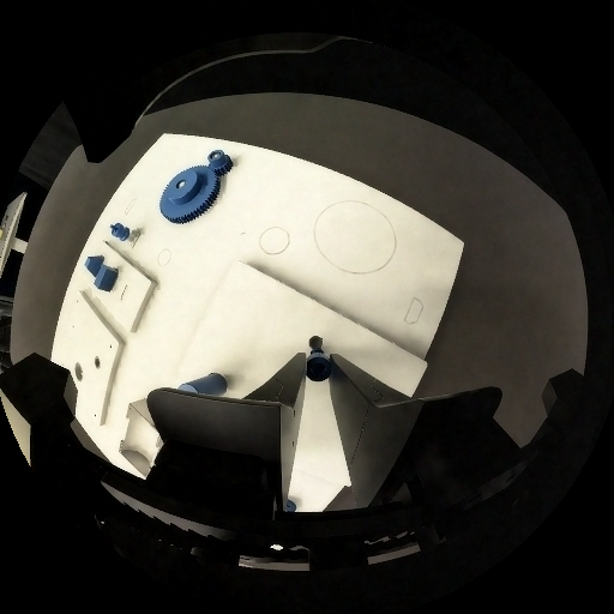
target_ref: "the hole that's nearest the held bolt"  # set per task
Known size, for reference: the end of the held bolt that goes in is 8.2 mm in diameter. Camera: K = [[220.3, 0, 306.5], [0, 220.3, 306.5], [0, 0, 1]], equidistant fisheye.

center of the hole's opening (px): (316, 342)
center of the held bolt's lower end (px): (317, 354)
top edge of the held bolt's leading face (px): (317, 347)
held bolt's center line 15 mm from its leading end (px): (317, 361)
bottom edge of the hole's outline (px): (316, 350)
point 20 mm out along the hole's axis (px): (316, 343)
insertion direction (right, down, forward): [0.03, 0.13, 0.99]
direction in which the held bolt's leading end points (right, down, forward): [0.02, -0.05, 1.00]
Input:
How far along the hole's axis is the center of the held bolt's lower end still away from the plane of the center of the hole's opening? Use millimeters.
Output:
Can't tell exactly from nearly end-on: about 0 to 10 mm. A side view would settle it.
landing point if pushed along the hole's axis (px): (316, 353)
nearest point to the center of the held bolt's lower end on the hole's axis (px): (316, 343)
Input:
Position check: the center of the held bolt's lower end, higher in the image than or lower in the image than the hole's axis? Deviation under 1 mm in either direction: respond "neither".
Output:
lower
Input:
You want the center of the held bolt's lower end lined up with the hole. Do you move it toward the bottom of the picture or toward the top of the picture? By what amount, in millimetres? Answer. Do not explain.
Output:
6.6 mm up
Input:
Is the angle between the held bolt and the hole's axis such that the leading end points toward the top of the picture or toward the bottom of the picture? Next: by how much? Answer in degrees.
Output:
11° up
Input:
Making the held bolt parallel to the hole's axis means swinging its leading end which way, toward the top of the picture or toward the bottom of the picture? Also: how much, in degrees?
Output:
11° down
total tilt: 11°
